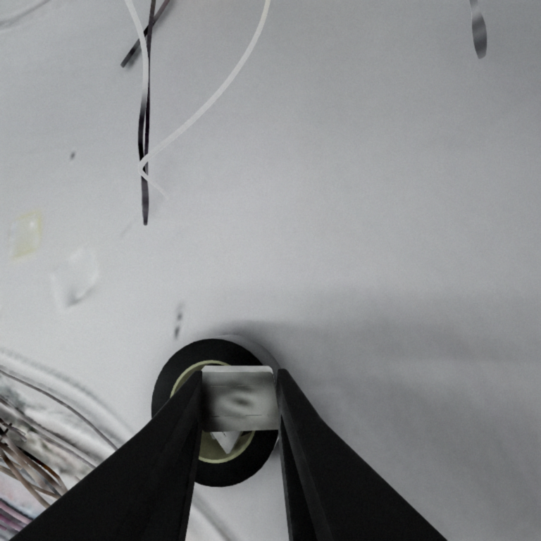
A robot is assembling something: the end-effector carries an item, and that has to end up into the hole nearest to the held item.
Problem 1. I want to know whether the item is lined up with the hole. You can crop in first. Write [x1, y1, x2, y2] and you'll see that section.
[120, 230, 410, 520]
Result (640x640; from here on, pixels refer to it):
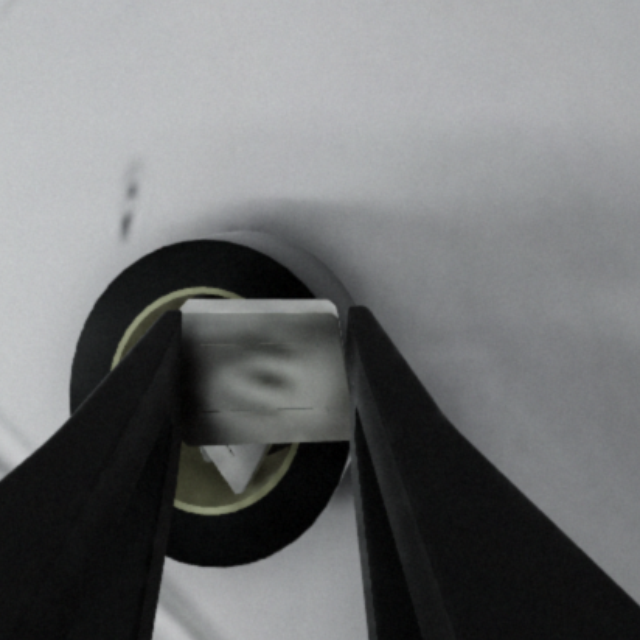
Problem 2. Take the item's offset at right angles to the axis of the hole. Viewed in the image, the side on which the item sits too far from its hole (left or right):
Right
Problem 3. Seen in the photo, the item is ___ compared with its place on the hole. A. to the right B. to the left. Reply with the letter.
A
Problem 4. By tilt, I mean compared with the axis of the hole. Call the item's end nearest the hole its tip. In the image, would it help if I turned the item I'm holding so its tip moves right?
Yes
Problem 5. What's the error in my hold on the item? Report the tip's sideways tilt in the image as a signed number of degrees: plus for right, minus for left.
-17.2°
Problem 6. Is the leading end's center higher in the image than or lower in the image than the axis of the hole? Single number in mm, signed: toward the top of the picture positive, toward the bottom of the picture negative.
9.7
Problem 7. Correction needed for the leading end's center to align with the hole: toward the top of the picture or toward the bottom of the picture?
down
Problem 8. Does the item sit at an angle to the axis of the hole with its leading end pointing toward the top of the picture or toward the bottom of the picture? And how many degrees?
up, 2.8°
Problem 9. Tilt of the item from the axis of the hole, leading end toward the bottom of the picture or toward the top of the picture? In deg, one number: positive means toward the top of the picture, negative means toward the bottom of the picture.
2.8
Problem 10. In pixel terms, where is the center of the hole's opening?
[202, 397]
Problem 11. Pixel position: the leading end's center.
[268, 358]
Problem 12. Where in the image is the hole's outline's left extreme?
[112, 389]
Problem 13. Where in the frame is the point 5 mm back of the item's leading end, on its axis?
[267, 368]
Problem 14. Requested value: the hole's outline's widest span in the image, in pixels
215 px
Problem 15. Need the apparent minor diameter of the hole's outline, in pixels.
184 px
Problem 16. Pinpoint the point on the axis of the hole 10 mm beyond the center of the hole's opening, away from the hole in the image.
[176, 418]
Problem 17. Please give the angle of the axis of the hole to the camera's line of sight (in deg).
30.2°
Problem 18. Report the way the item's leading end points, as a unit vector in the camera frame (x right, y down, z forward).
[-0.07, 0.10, 0.99]
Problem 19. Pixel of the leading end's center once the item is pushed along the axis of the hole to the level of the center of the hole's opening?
[280, 347]
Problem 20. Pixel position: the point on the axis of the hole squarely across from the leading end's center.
[185, 411]
